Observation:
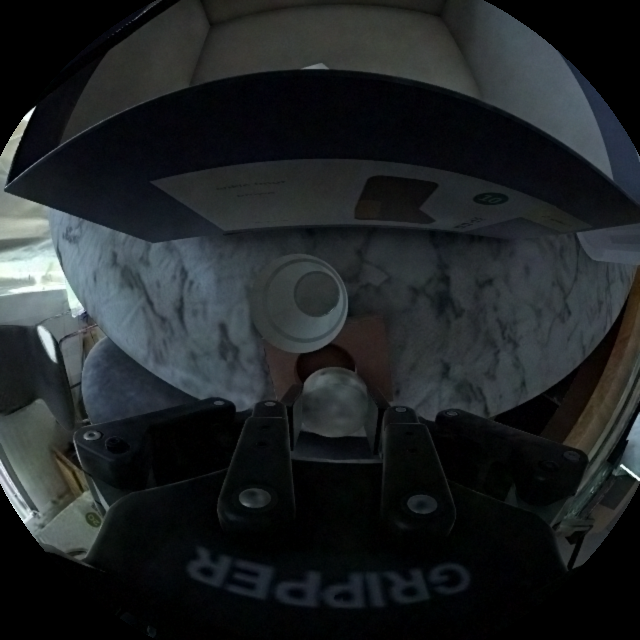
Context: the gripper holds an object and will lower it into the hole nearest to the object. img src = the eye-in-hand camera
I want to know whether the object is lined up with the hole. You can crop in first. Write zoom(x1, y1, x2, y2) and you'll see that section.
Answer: zoom(240, 300, 390, 450)
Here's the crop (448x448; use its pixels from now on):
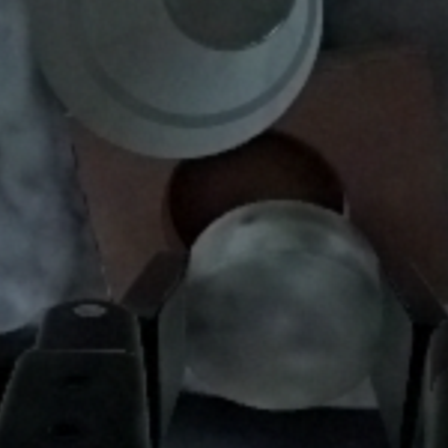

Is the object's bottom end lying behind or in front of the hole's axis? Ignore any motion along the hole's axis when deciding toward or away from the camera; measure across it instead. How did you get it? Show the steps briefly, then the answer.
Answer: Leading end at (282, 283), hole at (254, 218)
Gap along the axis ≈ 11.6 mm
Pushed straight in, it lands at (282, 258)
Its miss has a component of 37.9 px away from the viewer
Scale that way ≈ 4.59 px/mm
Offset = 37.9 / 4.59 = 8.3 mm
Answer: Behind

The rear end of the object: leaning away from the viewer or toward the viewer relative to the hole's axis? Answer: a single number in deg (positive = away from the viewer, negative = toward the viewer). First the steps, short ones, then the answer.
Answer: If it were straight, the object would be seen about 26° from end-on
It's seen about 36° from end-on
Its rear end leans 36 - 26 = 10° away from the viewer, so its leading end points toward the viewer
Answer: 10

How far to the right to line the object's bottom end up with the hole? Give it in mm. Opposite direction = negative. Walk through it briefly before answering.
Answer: Leading end at (282, 283), hole at (254, 218)
Gap along the axis ≈ 11.6 mm
Pushed straight in, it lands at (282, 258)
Its miss has a component of 31.8 px to the right
Scale that way ≈ 5.01 px/mm
Offset = 31.8 / 5.01 = 6.3 mm
Answer: -6.3
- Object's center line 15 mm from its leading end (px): (279, 334)
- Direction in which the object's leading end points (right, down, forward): [0.08, -0.32, 0.94]
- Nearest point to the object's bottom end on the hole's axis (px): (251, 240)
